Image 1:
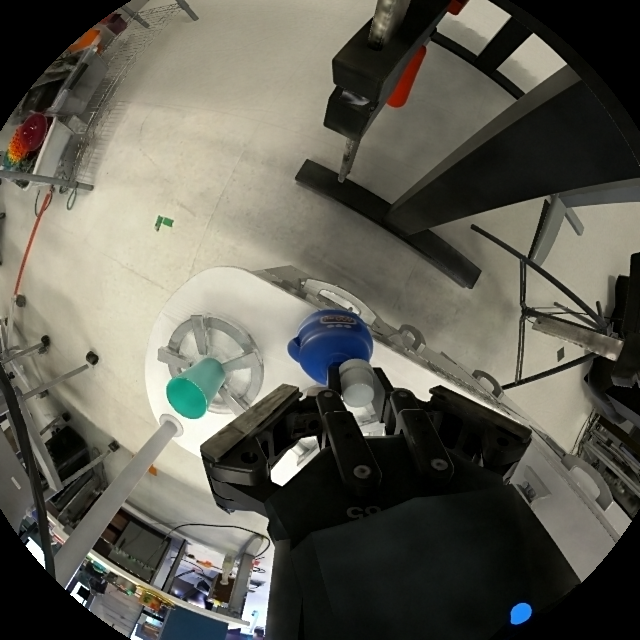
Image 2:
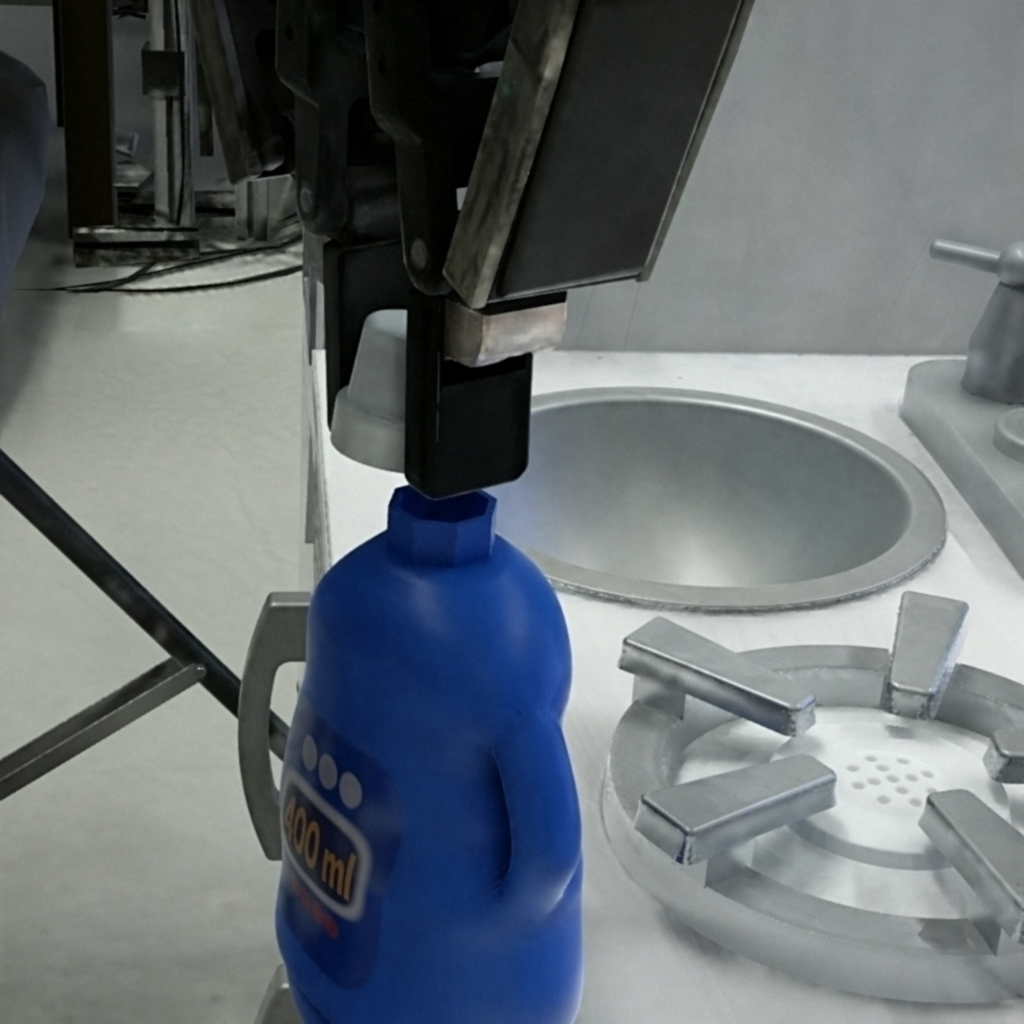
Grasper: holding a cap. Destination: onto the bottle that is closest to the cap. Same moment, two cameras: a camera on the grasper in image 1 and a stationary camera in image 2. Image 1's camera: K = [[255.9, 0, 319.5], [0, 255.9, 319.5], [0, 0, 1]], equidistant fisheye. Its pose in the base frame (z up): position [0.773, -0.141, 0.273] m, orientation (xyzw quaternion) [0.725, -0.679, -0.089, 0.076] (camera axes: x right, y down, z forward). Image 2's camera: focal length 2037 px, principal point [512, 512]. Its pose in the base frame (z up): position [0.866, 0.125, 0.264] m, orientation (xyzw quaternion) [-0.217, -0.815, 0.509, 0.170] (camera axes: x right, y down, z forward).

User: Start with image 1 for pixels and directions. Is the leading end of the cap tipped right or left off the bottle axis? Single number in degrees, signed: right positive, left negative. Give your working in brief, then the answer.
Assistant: Leading end at [355, 374]
20 mm back along its center line: [357, 392]
If it were straight, that would be at [358, 388]
The difference has a component of 1.3 px left
At about 1.67 px/mm, that's 1.3 / 1.67 = 0.8 mm
Its back end leans asin(0.8 / 20) = 2° that way, so its leading end points right
So: 2

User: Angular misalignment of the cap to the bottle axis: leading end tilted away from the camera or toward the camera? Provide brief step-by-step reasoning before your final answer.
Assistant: If it were straight, the cap would be seen about 26° from end-on
It's seen about 35° from end-on
Its back end leans 35 - 26 = 9° away from the camera, so its leading end points toward the camera
So: Toward

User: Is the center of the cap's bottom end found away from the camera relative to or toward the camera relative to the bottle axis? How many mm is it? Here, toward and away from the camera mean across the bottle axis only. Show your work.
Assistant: Image 1: leading end at [355, 374], bottle at [339, 374]
Image 2: leading end at [399, 451], bottle at [442, 501]
Let g be the gap along the axis, d the offset away from image 1's camera, and s the offset to the right in image 1
s ≈ 10.7 mm
In image 1 it looks 1.3 mm out along the axis: 0.43 g + 0.9 d - 0.06 s = 1.3
In image 2 it looks 8.6 mm out along the axis: 0.91 g + 0.3 d + 0.3 s = 8.6
Solving: g = 6.2 mm, d = -0.8 mm
So: 0.8 mm toward
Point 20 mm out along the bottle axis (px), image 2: [447, 396]
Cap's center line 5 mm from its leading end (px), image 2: [403, 425]
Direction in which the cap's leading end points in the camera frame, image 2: [-0.18, 0.92, 0.35]
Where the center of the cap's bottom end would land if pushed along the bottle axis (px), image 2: [397, 483]
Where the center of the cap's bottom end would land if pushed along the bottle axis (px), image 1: [354, 370]
